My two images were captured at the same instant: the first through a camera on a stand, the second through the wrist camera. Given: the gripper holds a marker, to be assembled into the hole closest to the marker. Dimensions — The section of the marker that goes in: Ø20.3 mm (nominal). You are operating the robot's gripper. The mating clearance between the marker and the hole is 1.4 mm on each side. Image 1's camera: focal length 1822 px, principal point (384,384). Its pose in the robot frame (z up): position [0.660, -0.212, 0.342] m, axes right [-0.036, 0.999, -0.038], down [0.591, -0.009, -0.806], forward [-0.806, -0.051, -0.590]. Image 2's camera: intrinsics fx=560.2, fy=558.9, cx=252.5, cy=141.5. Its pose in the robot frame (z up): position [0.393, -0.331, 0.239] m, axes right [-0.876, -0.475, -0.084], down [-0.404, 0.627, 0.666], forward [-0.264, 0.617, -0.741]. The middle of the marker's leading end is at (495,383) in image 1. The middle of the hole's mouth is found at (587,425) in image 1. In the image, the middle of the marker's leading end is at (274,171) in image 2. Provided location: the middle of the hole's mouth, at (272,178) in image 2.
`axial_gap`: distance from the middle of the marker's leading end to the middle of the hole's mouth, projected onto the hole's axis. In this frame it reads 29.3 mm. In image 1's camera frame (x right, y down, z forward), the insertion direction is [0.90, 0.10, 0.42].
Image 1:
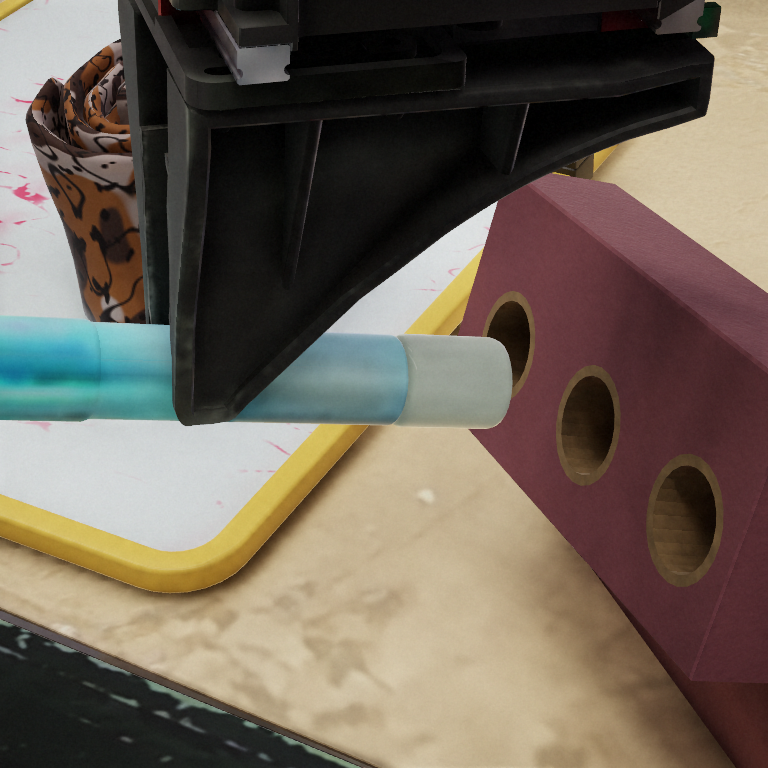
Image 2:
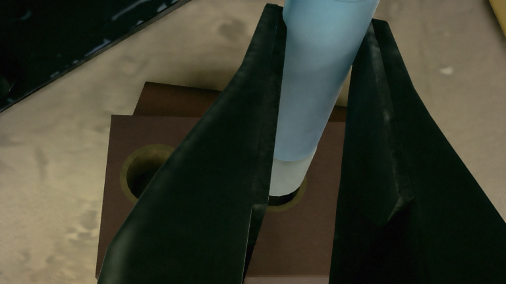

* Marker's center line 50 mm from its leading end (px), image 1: (284,376)
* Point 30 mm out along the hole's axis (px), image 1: (474,413)
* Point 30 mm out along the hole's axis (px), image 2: (283,146)
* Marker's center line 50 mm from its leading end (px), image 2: (302,87)
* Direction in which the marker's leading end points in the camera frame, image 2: [-0.12, 0.51, 0.85]
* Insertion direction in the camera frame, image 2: [-0.11, 0.44, 0.89]
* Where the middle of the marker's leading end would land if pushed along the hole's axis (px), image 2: (263,200)
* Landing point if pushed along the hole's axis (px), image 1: (606,395)
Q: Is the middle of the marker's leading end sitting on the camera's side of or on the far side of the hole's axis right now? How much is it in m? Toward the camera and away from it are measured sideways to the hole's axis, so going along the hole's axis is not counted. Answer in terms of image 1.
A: Camera's side, 0.0070 m
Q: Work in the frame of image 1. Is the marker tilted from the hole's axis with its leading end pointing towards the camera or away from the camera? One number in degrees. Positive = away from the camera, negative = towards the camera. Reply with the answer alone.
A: -2
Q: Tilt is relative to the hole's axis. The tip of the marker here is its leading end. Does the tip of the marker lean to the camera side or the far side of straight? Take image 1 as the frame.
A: It leans to the camera side, by 2°.
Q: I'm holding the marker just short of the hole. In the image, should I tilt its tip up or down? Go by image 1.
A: Down
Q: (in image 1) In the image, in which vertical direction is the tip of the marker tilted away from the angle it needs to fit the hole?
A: Up
